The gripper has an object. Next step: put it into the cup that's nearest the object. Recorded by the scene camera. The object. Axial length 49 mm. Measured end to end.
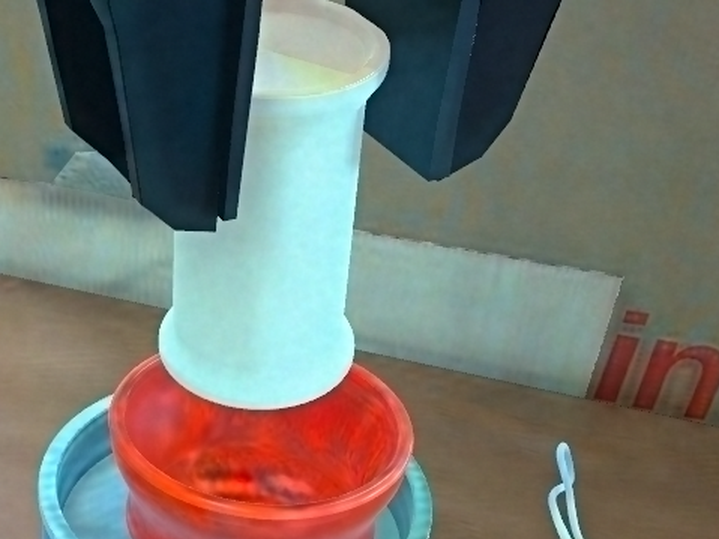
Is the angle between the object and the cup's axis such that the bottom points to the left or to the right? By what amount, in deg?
Right, 2°

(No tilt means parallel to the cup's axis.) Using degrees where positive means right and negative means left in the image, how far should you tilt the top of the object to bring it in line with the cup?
2°

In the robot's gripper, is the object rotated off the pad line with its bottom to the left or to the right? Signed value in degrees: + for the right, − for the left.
3

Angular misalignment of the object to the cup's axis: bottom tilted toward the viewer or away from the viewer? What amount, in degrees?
Away, 6°

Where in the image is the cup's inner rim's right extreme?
[400, 429]

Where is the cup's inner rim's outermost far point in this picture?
[268, 342]

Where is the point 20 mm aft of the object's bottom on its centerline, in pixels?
[262, 236]

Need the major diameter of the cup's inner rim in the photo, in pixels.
277 px

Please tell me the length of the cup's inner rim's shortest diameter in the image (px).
158 px

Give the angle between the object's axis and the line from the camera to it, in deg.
52°

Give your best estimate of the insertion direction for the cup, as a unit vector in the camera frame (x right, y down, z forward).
[-0.05, 0.81, 0.59]

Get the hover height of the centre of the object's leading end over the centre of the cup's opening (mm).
11.9 mm

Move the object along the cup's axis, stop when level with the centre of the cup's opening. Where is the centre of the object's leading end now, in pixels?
[249, 412]
